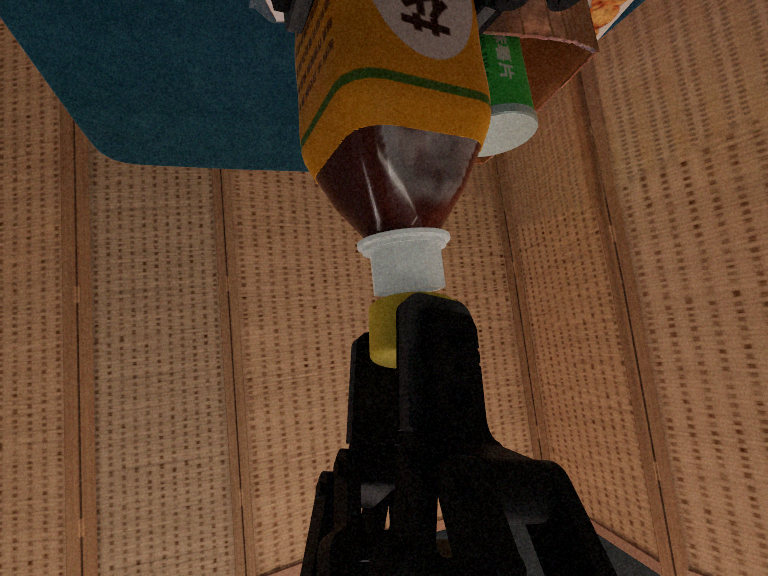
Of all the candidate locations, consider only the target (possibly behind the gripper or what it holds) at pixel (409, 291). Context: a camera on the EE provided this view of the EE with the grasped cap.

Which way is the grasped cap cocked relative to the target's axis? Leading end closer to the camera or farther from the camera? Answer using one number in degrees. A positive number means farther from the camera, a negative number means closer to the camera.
18.1
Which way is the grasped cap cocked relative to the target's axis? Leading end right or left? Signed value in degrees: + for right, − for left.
2.9
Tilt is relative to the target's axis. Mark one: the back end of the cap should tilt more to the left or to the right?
right
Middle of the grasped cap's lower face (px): [413, 309]
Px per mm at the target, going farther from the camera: 0.3
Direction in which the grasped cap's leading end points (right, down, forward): [-0.03, -0.91, 0.42]
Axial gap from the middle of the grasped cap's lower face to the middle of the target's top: 6.3 mm
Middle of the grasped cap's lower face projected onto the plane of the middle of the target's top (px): [411, 291]
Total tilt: 18.4°
